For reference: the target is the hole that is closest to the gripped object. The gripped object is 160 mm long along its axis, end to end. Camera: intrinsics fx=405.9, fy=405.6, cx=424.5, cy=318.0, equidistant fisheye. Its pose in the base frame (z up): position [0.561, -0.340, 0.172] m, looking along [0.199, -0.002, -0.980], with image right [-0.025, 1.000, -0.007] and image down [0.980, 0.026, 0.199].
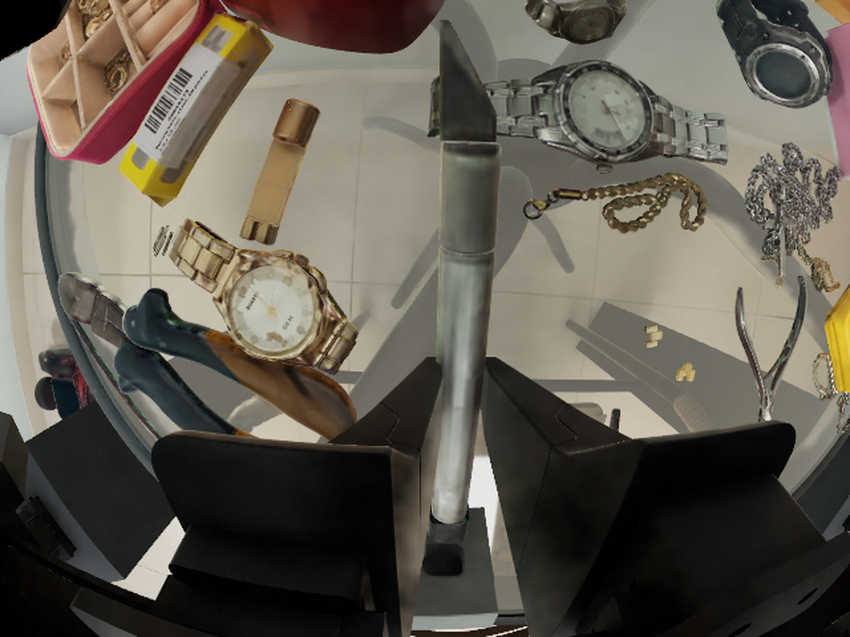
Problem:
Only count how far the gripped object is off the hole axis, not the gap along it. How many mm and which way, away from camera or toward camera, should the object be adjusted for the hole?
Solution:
2.3 mm toward the camera.

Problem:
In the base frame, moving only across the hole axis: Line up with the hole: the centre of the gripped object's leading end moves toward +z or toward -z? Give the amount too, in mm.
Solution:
+z, 2.1 mm

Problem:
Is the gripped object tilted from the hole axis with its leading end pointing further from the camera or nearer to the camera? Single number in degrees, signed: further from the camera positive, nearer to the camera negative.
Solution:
-1

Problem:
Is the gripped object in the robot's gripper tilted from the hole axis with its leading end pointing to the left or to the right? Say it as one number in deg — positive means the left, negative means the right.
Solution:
-1

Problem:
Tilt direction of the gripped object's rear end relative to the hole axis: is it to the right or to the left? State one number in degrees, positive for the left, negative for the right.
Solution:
1

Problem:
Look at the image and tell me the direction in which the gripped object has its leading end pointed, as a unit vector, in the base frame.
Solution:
[0.96, 0.01, -0.28]

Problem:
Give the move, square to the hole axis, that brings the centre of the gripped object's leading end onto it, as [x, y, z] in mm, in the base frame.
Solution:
[0.7, -0.3, 2.1]

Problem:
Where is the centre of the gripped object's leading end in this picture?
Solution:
[447, 530]

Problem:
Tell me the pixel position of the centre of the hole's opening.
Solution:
[443, 559]

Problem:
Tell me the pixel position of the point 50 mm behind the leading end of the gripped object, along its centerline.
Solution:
[454, 441]

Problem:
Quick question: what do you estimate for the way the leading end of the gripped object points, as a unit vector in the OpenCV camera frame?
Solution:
[-0.01, 0.89, 0.46]

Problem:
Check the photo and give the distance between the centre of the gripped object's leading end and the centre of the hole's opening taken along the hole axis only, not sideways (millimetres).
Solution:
21.0 mm

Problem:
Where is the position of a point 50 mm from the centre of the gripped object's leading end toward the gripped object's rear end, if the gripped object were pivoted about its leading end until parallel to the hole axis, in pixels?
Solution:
[457, 444]

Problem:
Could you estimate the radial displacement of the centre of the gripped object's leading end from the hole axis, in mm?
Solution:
2.3 mm
